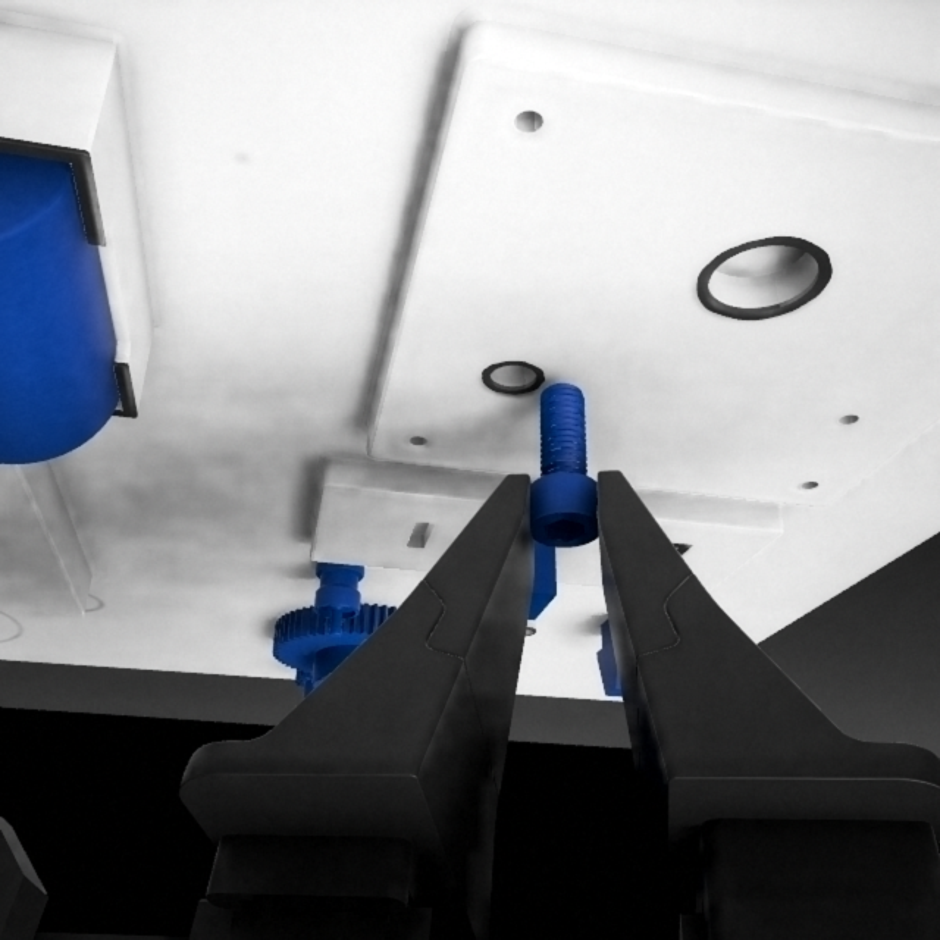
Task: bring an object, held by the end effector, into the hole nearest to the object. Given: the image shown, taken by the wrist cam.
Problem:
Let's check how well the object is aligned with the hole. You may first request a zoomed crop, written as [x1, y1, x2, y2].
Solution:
[480, 300, 750, 570]
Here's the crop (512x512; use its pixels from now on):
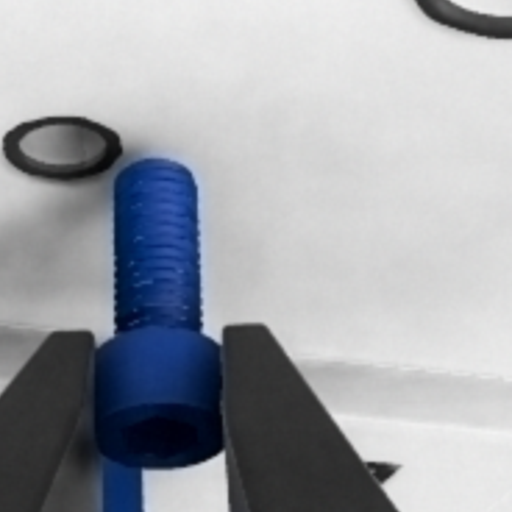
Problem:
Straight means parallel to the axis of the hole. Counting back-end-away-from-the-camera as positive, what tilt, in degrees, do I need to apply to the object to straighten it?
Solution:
5.7 degrees
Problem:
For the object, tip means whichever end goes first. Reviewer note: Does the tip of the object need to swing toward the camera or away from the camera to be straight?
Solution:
The tip needs to swing 5.7° toward the camera.
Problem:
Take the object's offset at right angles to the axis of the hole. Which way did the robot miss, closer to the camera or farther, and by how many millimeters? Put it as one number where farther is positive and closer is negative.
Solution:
-0.8 mm
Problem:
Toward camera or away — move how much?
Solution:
0.8 mm away from the camera.
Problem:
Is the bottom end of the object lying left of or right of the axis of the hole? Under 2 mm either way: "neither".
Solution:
Right
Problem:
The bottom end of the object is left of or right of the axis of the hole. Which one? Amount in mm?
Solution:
9.0 mm right
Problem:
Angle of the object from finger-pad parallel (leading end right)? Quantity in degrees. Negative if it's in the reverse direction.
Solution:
-0.8
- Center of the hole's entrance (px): [62, 148]
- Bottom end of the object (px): [155, 183]
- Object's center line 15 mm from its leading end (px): [158, 313]
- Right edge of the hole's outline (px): [107, 147]
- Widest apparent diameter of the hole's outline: 89 px
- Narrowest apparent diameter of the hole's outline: 47 px
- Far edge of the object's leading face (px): [154, 208]
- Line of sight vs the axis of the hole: 57.9°
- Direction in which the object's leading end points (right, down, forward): [0.03, -0.84, 0.54]
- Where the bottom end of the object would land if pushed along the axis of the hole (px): [153, 141]
